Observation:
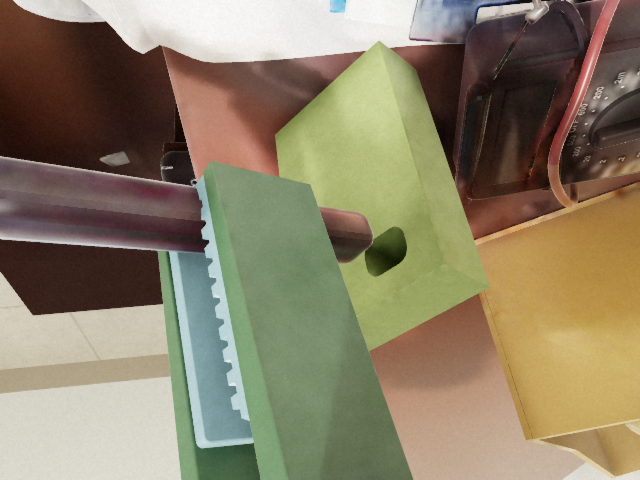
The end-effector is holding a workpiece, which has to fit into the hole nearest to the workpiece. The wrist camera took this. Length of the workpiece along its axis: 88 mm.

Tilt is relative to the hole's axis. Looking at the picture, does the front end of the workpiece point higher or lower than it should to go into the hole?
higher
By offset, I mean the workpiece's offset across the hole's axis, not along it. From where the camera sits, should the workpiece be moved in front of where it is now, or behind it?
behind
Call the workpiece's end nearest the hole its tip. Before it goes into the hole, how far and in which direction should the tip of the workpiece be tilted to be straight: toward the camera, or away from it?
4.7° toward the camera
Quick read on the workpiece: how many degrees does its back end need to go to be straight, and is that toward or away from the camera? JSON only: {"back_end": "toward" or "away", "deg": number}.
{"back_end": "away", "deg": 4.7}
